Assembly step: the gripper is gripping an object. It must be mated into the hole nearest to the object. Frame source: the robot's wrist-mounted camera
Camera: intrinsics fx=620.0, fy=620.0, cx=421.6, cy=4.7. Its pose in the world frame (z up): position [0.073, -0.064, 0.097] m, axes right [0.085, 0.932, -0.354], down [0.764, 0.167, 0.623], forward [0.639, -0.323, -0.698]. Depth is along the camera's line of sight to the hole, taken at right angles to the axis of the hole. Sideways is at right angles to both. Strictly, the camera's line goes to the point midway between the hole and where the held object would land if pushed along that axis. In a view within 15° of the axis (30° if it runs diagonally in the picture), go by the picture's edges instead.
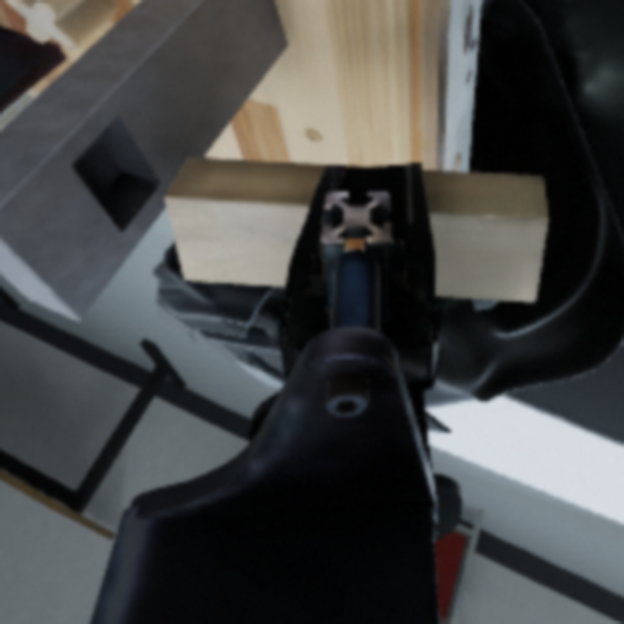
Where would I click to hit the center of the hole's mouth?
(120, 175)
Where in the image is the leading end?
(184, 218)
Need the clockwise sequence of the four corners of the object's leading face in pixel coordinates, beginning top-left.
(187, 155), (204, 236), (182, 281), (161, 197)
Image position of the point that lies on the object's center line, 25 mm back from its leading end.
(281, 226)
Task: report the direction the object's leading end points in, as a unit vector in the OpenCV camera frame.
[-1.00, -0.05, 0.07]
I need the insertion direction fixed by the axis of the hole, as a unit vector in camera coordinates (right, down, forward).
[-0.93, -0.17, 0.32]
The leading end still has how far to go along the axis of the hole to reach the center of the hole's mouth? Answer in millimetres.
21 mm
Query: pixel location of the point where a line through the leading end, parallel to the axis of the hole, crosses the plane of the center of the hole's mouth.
(119, 196)
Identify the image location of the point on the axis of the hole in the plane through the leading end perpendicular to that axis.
(185, 197)
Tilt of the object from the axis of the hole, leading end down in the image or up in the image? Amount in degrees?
13° down
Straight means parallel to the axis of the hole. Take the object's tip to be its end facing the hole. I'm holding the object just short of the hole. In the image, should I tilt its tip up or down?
Up
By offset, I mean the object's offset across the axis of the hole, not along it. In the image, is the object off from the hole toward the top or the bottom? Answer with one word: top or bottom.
bottom
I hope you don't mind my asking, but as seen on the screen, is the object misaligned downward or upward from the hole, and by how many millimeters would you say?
Downward, 5 mm
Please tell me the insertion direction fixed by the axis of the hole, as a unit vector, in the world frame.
[0.00, -1.00, 0.00]
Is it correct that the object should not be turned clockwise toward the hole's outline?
Yes
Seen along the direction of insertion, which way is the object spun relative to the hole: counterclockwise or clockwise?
It's spun clockwise.
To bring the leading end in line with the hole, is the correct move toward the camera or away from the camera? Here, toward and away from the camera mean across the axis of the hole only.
toward
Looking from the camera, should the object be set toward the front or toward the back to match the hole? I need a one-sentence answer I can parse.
It should be set toward the front.
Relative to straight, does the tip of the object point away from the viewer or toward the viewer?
toward
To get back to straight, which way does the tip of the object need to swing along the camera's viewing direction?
Away from the camera
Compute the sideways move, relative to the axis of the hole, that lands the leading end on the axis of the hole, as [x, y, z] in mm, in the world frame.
[-5.1, 0.0, -3.1]
